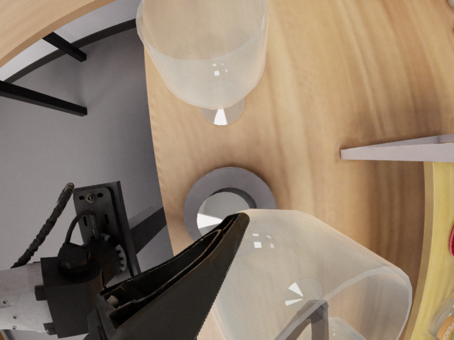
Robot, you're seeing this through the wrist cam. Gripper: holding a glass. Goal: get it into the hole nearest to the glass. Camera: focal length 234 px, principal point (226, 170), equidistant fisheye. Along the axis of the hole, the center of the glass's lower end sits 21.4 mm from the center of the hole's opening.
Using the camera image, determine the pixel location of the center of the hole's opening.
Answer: (230, 215)
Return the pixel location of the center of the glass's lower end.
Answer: (224, 219)
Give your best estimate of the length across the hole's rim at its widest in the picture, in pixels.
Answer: 56 px
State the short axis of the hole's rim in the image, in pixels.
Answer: 54 px
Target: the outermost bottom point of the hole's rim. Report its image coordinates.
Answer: (230, 241)
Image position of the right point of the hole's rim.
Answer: (258, 215)
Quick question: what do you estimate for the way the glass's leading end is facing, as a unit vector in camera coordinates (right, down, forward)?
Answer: [-0.20, -0.03, 0.98]
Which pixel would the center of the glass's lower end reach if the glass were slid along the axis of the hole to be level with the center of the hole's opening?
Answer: (225, 214)
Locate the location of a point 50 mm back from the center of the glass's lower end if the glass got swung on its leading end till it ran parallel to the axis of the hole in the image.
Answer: (222, 234)
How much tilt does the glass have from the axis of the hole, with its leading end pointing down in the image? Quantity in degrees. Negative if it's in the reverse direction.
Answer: 1
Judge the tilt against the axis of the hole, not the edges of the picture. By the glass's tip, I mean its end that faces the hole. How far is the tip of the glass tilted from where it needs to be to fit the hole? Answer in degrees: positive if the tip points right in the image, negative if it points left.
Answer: -13°
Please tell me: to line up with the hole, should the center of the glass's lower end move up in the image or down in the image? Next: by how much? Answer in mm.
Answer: Down, 0.7 mm
